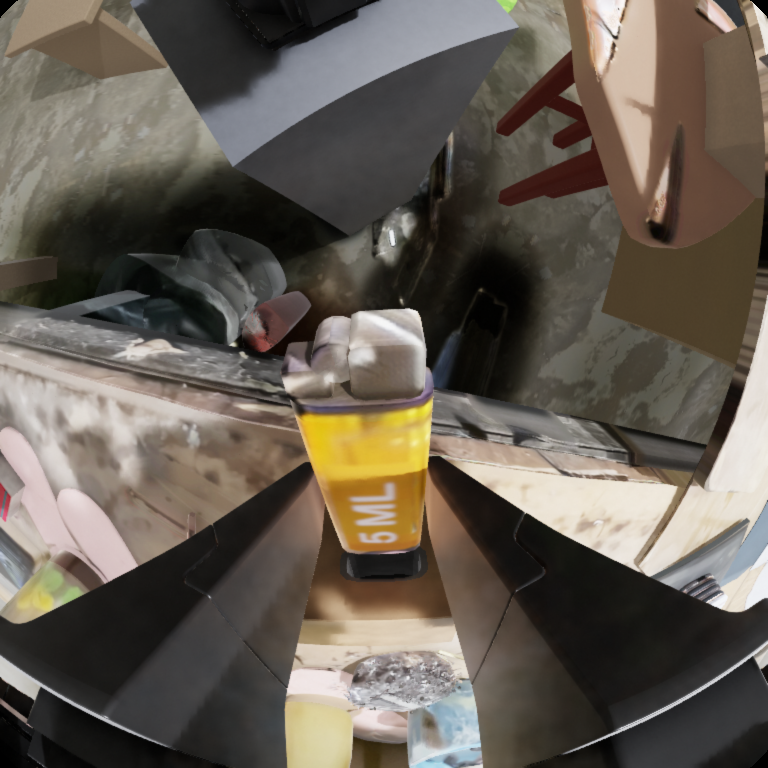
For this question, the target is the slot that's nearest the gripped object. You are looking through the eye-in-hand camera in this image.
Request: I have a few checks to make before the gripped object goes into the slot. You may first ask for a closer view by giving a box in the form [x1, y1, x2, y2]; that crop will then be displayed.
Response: [190, 240, 620, 670]
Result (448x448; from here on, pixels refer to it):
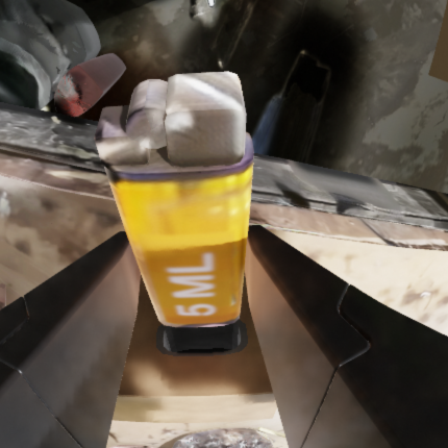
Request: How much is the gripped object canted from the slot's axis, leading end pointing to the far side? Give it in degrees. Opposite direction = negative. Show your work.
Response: Leading end at (199,311)
50 mm back along its center line: (186,221)
If it were straight, that would be at (185,199)
The difference has a component of 20.5 px to the near side
At about 3.2 px/mm, that's 20.5 / 3.2 = 6.4 mm
Its tail end leans asin(6.4 / 50) = 7° that way, so its leading end points to the far side
Answer: +7
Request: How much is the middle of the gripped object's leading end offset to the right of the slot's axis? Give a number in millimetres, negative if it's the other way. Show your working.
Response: Leading end at (199,311), slot at (201,336)
Gap along the axis ≈ 18.9 mm
Pushed straight in, it lands at (202,337)
Its miss has a component of 0.5 px right
Scale that way ≈ 2.79 px/mm
Offset = 0.5 / 2.79 = 0.2 mm
Answer: +0.2
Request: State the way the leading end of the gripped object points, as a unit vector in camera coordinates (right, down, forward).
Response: [0.04, 0.73, 0.68]
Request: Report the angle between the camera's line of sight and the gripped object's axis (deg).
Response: 23°
